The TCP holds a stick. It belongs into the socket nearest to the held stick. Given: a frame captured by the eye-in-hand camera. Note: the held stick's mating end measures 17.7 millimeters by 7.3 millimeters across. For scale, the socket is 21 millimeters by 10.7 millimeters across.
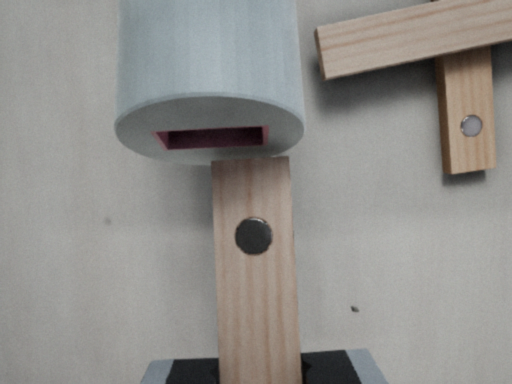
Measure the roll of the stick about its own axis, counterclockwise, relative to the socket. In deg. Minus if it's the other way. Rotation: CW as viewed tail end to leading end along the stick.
5
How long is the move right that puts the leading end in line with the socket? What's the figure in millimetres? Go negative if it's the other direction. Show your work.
Leading end at [251, 160], socket at [212, 138]
Gap along the axis ≈ 2.0 mm
Pushed straight in, it lands at [250, 152]
Its miss has a component of 37.3 px right
Scale that way ≈ 4.55 px/mm
Offset = 37.3 / 4.55 = 8.2 mm
Answer: -8.2
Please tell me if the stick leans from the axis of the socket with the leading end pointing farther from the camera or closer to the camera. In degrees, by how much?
7° closer
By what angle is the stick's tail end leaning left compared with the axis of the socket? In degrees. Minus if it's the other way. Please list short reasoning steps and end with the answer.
Leading end at [251, 160]
30 mm back along its center line: [258, 292]
If it were straight, that would be at [257, 294]
The difference has a component of 1.4 px right
At about 4.56 px/mm, that's 1.4 / 4.56 = 0.3 mm
Its tail end leans asin(0.3 / 30) = 1° that way, so its leading end points left
Answer: -1
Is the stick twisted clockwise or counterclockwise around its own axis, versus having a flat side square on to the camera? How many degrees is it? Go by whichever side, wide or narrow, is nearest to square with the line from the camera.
5° counterclockwise
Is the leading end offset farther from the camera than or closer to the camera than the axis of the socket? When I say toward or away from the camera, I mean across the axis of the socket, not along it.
Farther
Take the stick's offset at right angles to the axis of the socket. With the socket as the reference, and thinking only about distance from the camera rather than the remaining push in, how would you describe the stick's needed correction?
Closer to the camera
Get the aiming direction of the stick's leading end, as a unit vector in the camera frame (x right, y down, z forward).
[-0.05, -0.99, 0.10]
